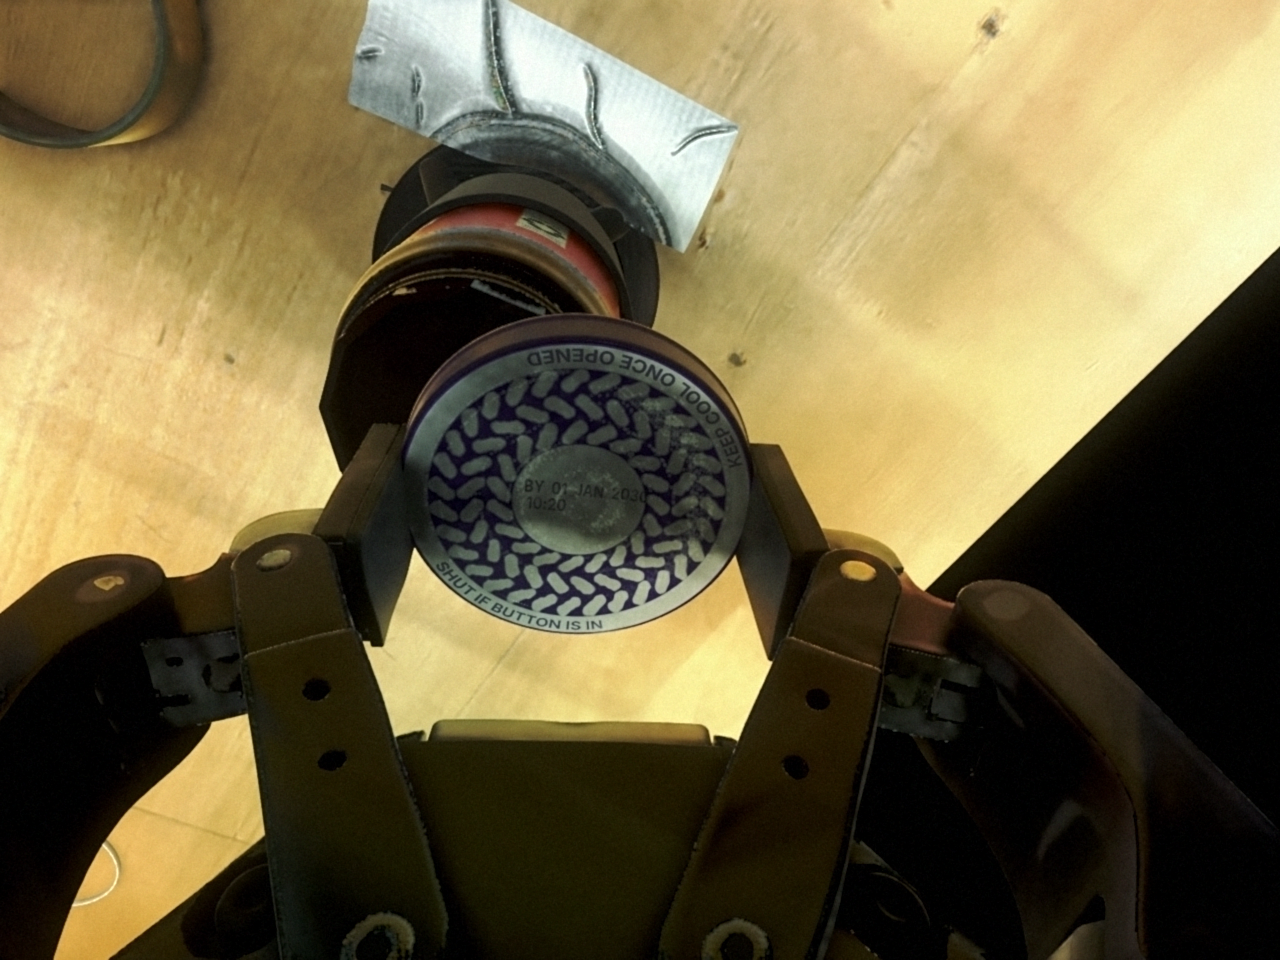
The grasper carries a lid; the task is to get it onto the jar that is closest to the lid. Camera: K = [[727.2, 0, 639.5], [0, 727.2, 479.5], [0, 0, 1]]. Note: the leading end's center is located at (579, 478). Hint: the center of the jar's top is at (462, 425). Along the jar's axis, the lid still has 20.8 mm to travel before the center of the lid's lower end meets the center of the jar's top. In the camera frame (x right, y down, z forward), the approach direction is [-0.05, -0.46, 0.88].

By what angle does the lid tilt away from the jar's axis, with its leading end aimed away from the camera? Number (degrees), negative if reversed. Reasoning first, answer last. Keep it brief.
Leading end at (579, 478)
10 mm back along its center line: (578, 507)
If it were straight, that would be at (578, 503)
The difference has a component of 3.9 px away from the camera
At about 4.86 px/mm, that's 3.9 / 4.86 = 0.8 mm
Its rear end leans asin(0.8 / 10) = 5° that way, so its leading end points towards the camera
Final answer: -5
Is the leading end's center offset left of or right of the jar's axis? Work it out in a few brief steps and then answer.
Leading end at (579, 478), jar at (462, 425)
Gap along the axis ≈ 20.8 mm
Pushed straight on, it lands at (581, 433)
Its miss has a component of 118.0 px right
Scale that way ≈ 4.71 px/mm
Offset = 118.0 / 4.71 = 25.1 mm
Final answer: Right
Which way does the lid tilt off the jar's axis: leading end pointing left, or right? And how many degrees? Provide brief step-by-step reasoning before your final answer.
Leading end at (579, 478)
10 mm back along its center line: (578, 507)
If it were straight, that would be at (578, 503)
The difference has a component of 1.0 px right
At about 5.54 px/mm, that's 1.0 / 5.54 = 0.2 mm
Its rear end leans asin(0.2 / 10) = 1° that way, so its leading end points left
Final answer: 1 deg left
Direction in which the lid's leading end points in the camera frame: [-0.05, -0.53, 0.84]
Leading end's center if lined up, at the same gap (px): (444, 469)
